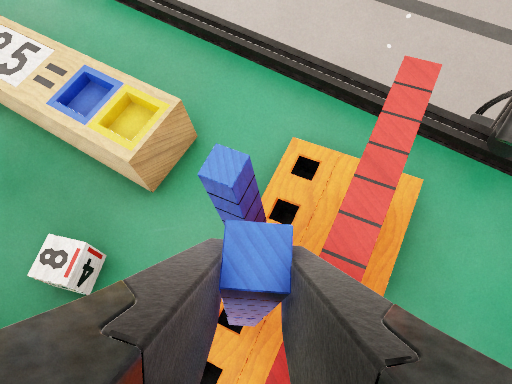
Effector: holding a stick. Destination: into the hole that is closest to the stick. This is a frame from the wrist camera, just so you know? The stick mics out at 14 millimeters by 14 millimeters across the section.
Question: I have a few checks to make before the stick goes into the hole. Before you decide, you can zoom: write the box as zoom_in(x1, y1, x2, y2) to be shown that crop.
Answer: zoom_in(180, 260, 290, 370)
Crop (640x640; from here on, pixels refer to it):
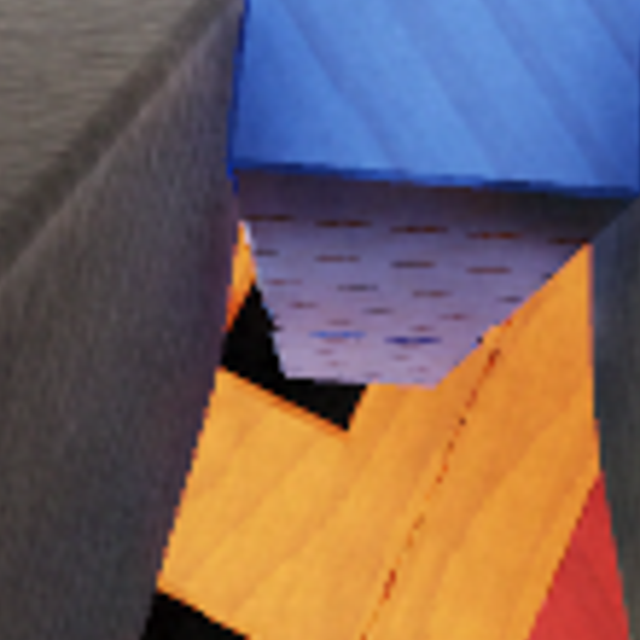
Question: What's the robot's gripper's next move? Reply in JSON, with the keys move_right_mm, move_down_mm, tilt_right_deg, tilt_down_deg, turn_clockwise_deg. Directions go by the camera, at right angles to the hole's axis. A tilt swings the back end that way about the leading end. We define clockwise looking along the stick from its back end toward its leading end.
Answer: {"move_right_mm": -8.9, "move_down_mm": -1.6, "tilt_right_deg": -10, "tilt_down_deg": -5, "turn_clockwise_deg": 22}
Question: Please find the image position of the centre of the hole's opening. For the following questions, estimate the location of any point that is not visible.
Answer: (311, 323)
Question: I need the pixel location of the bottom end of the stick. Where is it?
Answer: (366, 301)
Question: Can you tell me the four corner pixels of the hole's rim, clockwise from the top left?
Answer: (278, 214), (419, 282), (346, 438), (203, 365)
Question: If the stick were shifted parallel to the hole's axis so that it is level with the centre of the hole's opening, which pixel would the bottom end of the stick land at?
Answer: (399, 338)
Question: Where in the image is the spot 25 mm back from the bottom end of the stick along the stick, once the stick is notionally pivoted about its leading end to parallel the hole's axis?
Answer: (319, 249)
